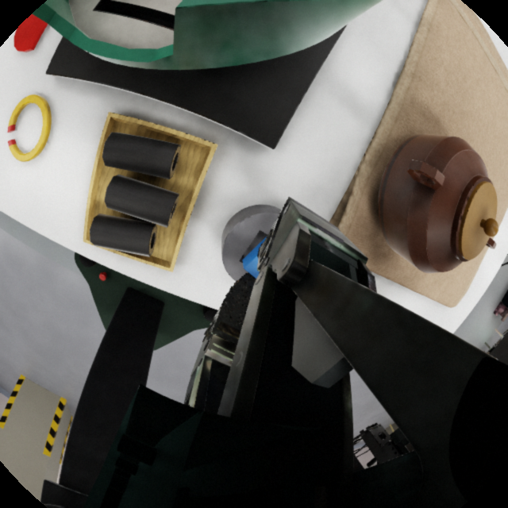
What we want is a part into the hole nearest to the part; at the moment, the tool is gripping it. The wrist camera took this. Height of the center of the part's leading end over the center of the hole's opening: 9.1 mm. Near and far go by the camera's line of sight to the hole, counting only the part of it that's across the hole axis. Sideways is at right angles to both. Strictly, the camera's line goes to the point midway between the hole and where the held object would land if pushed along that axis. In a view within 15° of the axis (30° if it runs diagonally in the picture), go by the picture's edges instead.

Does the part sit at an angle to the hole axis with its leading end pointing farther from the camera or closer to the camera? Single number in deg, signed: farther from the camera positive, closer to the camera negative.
3.1

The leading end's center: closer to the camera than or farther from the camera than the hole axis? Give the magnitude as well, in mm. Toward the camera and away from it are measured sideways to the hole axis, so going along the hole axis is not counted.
closer, 1.5 mm

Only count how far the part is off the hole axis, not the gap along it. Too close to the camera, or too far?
Too close.

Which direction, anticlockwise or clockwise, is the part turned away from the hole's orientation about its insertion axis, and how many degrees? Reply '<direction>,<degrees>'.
clockwise,12.3

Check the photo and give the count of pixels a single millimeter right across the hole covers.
1.4

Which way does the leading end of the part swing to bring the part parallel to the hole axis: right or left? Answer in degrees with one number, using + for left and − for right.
1.3

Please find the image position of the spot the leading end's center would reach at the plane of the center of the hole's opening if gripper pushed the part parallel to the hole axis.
(264, 252)

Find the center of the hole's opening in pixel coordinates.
(265, 254)
